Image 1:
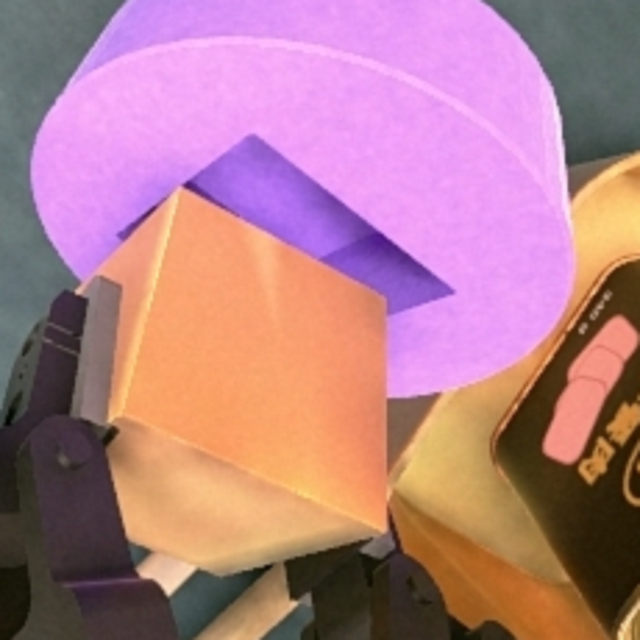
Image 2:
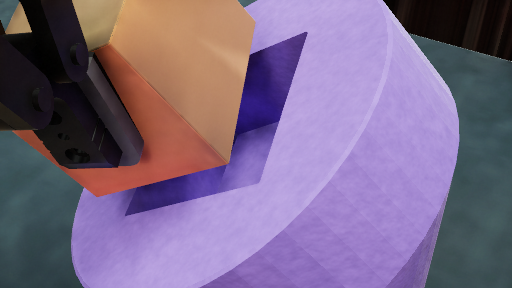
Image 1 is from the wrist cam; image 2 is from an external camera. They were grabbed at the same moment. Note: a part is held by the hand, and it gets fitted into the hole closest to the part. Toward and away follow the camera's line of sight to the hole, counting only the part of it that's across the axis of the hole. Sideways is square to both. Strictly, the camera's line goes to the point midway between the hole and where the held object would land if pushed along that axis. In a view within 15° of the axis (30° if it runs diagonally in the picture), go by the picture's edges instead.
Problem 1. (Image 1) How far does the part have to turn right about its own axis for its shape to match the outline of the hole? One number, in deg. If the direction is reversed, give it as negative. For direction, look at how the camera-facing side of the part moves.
4

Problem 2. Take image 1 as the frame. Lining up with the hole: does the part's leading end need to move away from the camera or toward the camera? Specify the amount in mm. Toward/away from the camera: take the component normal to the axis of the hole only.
toward, 8.1 mm

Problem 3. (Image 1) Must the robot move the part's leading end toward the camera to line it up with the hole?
yes

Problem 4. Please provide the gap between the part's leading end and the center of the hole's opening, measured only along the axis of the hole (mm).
7.1 mm

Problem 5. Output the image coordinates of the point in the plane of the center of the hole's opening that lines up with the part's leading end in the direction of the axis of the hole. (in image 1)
(229, 269)

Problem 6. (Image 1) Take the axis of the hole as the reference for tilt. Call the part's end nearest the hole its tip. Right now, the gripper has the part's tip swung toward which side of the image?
Left

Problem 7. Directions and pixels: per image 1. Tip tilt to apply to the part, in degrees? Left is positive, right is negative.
-8°

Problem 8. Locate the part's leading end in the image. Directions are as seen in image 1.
(222, 293)

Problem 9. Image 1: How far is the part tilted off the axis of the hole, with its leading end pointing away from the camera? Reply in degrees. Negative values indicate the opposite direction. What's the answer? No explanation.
2

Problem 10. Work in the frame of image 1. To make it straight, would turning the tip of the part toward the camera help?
Yes

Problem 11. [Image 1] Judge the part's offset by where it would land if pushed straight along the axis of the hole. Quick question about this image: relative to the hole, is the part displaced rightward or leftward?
It's displaced leftward.

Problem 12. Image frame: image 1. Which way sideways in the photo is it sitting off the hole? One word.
left

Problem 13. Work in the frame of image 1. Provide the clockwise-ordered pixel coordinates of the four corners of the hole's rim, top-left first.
(114, 235), (253, 130), (457, 292), (287, 354)

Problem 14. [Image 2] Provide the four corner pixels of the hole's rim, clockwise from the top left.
(183, 81), (309, 30), (259, 182), (122, 219)

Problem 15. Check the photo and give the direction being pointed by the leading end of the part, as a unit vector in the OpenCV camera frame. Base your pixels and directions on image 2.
[0.56, 0.54, 0.62]

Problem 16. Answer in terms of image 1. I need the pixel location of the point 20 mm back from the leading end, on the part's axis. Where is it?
(210, 372)

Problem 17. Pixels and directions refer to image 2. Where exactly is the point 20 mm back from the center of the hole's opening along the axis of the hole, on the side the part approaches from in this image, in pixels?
(170, 81)

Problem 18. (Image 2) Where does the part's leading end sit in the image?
(177, 110)

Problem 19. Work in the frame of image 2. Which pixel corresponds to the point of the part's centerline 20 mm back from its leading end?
(134, 70)

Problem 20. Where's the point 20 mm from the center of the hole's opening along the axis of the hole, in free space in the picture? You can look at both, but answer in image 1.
(253, 337)

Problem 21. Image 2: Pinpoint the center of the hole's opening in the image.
(216, 125)

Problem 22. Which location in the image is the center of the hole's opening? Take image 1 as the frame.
(273, 261)

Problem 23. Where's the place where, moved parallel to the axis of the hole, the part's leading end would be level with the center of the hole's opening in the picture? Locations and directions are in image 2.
(192, 124)
